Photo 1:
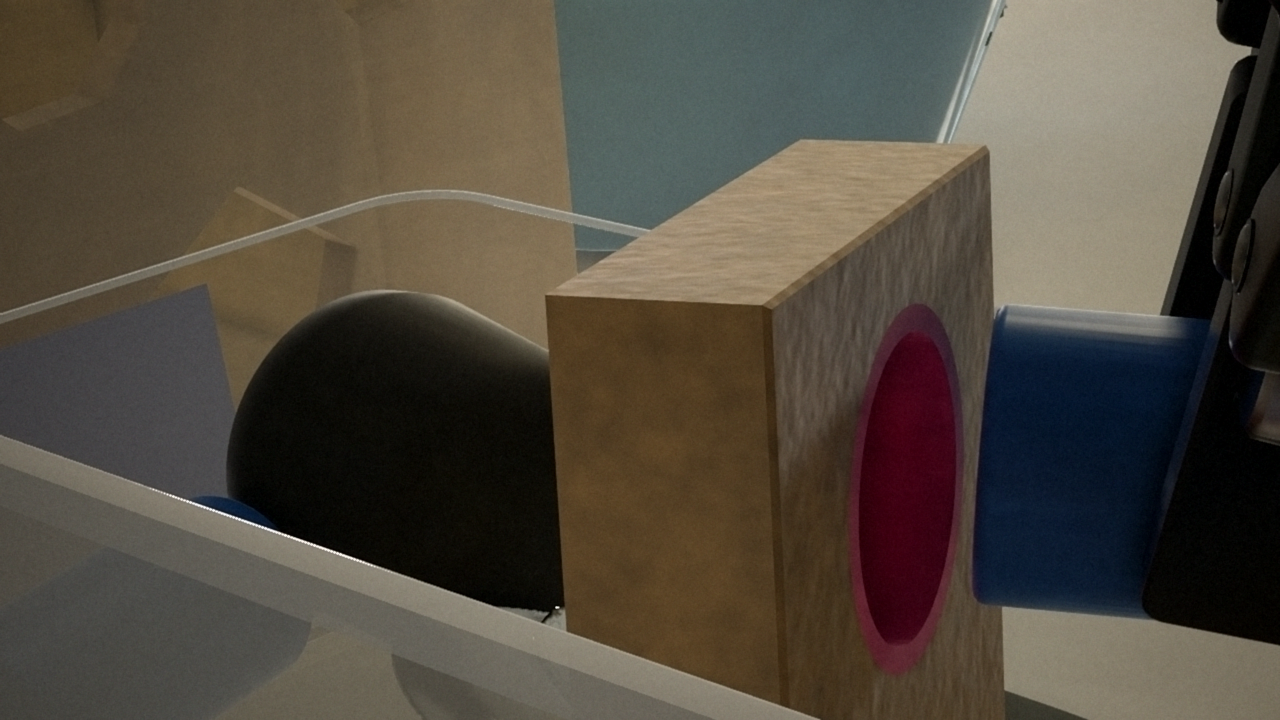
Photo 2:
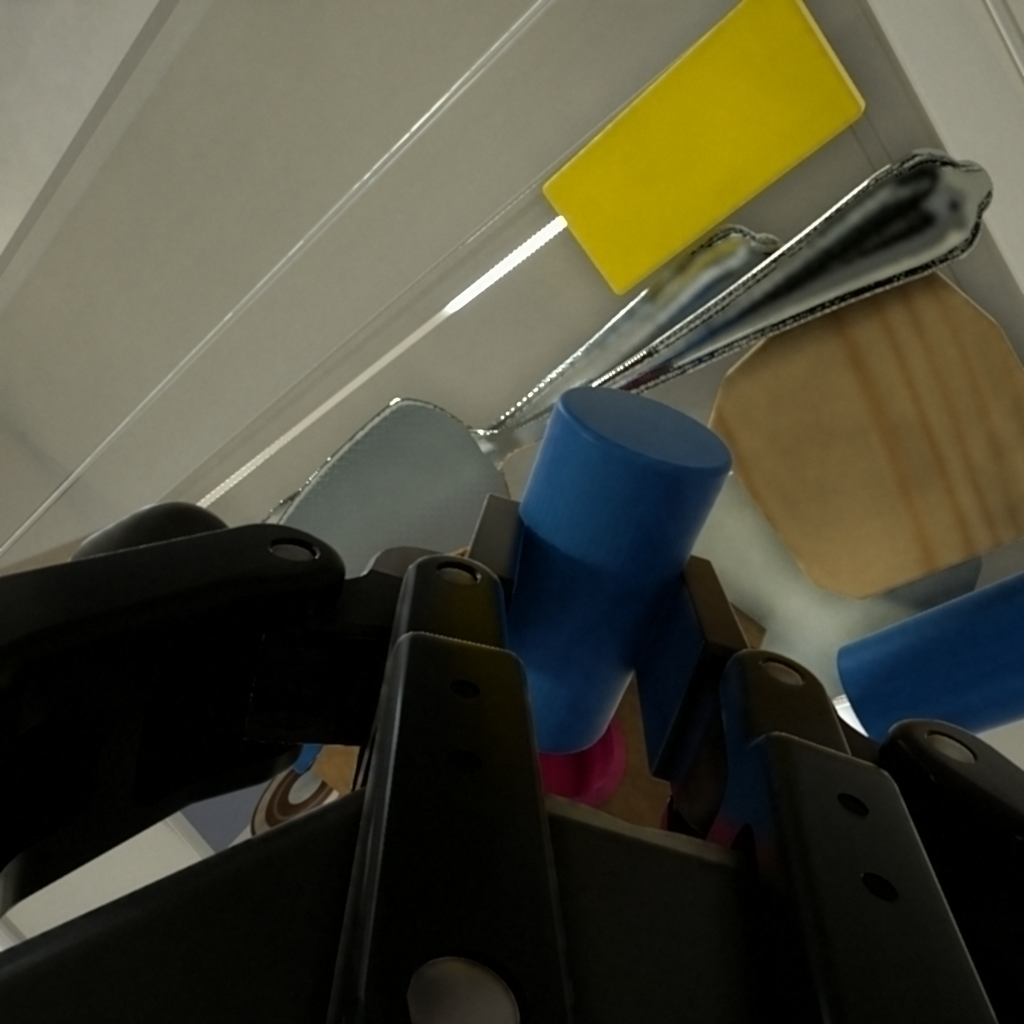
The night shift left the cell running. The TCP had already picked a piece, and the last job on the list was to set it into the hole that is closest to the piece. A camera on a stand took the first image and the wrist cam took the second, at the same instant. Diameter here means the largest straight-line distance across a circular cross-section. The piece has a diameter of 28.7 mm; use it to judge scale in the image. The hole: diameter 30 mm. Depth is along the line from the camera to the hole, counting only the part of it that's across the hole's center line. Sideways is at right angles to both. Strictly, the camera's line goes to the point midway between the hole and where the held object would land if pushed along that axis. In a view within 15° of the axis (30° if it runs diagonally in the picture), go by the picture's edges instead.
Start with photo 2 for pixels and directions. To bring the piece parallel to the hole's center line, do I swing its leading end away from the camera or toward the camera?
away
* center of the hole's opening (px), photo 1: (909, 489)
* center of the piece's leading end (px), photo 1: (984, 453)
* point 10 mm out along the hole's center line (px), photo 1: (1011, 496)
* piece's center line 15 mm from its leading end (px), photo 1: (1143, 466)
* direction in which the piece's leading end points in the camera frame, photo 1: [-0.99, -0.08, 0.15]
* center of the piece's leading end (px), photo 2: (534, 697)
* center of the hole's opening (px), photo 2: (546, 723)
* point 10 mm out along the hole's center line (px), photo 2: (571, 695)
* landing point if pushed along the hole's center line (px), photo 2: (520, 714)
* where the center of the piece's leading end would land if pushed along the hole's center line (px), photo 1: (925, 449)

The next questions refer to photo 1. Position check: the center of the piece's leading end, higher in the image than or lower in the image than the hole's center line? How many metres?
higher, 0.004 m

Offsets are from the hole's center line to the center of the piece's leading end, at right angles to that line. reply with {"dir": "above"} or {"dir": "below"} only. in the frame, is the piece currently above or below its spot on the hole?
{"dir": "above"}
